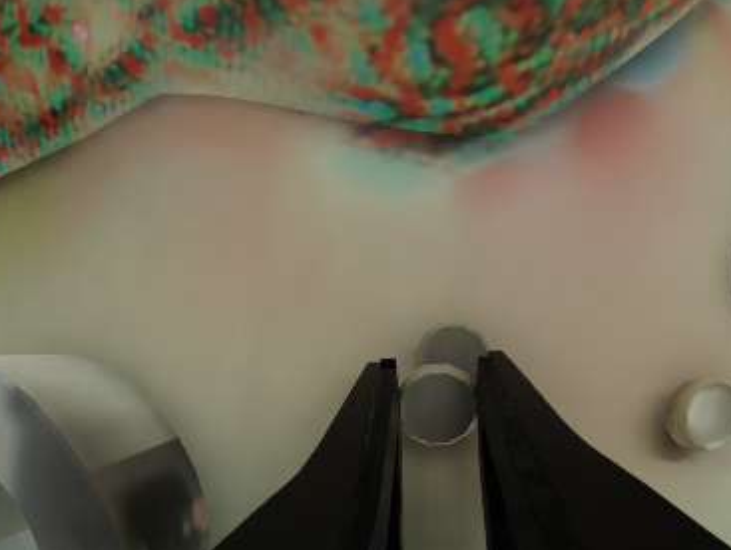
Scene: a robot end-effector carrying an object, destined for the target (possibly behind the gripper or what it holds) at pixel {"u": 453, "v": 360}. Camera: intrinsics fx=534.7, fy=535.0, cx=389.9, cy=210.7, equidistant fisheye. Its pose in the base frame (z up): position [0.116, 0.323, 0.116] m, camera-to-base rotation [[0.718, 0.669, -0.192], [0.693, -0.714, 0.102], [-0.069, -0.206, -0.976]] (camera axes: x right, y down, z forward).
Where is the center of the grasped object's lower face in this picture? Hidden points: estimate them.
(437, 402)

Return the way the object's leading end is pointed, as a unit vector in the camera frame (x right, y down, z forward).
[0.06, 0.07, 1.00]

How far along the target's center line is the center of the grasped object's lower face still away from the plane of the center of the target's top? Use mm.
Hard to tell from nearly end-on: about 0 to 12 mm. A look from the side would help.

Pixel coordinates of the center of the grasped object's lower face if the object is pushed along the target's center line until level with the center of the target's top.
(436, 397)

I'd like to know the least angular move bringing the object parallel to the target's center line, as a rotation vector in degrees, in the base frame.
[-5, -6, 0]

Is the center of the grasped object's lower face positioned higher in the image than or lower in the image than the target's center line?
lower

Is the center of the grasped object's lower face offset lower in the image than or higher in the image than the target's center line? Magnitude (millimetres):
7.9 mm lower

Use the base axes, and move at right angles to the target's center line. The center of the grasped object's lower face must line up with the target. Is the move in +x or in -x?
-x

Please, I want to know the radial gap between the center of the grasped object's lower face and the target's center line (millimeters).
8.6

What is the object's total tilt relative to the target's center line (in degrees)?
7.8
